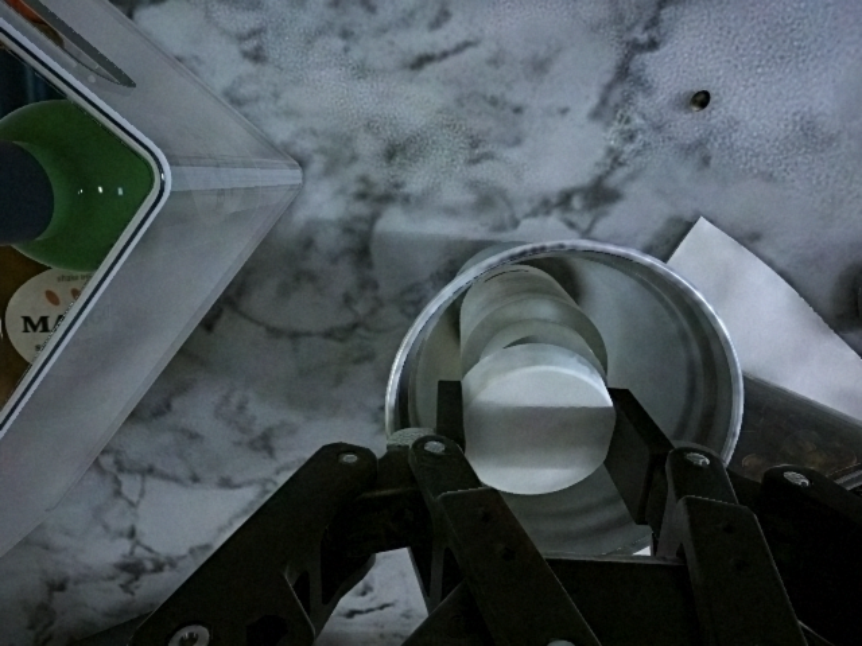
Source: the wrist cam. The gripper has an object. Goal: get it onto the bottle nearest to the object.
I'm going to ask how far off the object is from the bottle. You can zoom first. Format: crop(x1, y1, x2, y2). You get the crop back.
crop(380, 240, 650, 510)
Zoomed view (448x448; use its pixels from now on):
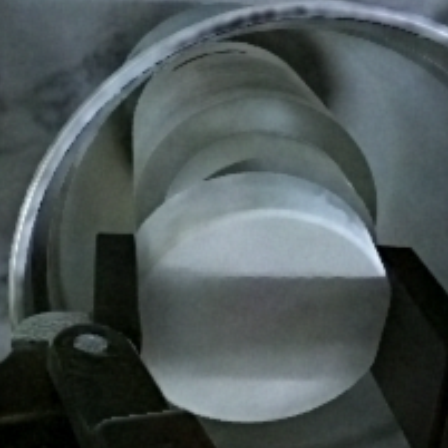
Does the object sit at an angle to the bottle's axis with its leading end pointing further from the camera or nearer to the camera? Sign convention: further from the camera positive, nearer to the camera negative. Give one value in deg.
-12
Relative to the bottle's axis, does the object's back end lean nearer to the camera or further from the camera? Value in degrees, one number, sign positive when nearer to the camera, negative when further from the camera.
-12
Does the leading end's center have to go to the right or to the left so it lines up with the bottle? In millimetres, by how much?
5 mm right
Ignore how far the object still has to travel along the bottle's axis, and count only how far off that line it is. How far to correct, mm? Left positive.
-5 mm
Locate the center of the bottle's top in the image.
[269, 257]
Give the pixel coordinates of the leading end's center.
[246, 280]
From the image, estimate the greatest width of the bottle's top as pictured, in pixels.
216
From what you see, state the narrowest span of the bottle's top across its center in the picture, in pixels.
195
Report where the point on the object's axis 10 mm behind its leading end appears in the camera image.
[255, 314]
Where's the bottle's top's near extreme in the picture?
[237, 160]
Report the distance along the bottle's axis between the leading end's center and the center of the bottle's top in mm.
6 mm
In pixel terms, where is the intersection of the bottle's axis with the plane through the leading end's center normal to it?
[274, 270]
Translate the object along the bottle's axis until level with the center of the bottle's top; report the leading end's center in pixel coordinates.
[242, 267]
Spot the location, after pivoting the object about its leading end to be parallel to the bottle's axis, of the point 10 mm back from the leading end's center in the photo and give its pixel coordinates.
[253, 304]
